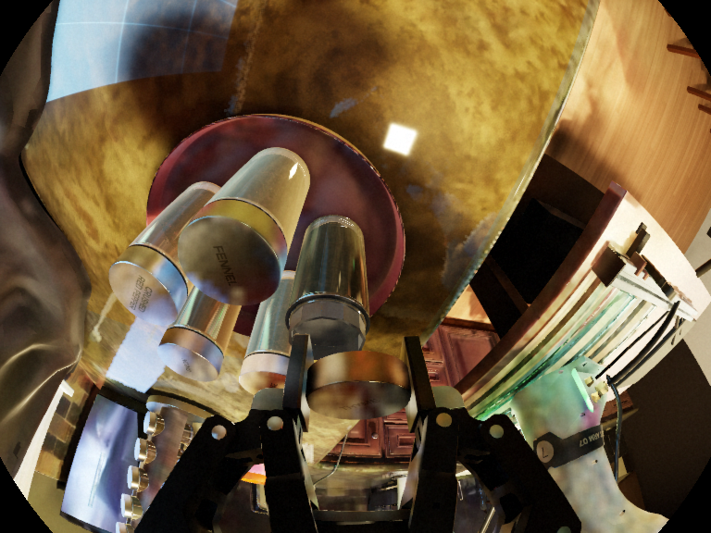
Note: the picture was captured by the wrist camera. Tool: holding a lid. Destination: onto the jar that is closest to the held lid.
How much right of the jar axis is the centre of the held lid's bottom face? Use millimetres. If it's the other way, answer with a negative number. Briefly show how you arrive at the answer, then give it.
Leading end at (357, 376), jar at (326, 341)
Gap along the axis ≈ 20.7 mm
Pushed straight on, it lands at (356, 338)
Its miss has a component of 30.6 px right
Scale that way ≈ 2.1 px/mm
Offset = 30.6 / 2.1 = 14.6 mm
So: 14.6

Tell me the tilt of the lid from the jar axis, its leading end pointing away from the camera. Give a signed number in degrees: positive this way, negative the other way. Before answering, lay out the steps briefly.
If it were straight, the lid would be seen about 61° from end-on
It's seen about 63° from end-on
Its rear end leans 63 - 61 = 2° away from the camera, so its leading end points toward the camera
So: -2

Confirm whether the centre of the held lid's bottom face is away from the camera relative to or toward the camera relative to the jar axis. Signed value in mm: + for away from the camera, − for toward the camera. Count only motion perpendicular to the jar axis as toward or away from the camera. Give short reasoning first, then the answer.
Leading end at (357, 376), jar at (326, 341)
Gap along the axis ≈ 20.7 mm
Pushed straight on, it lands at (356, 338)
Its miss has a component of 3.9 px toward the camera
Scale that way ≈ 1.23 px/mm
Offset = 3.9 / 1.23 = 3.2 mm
So: -3.2
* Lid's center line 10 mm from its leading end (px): (358, 398)
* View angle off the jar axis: 54°
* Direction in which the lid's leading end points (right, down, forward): [-0.03, -0.65, 0.76]
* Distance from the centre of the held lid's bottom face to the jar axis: 14.9 mm
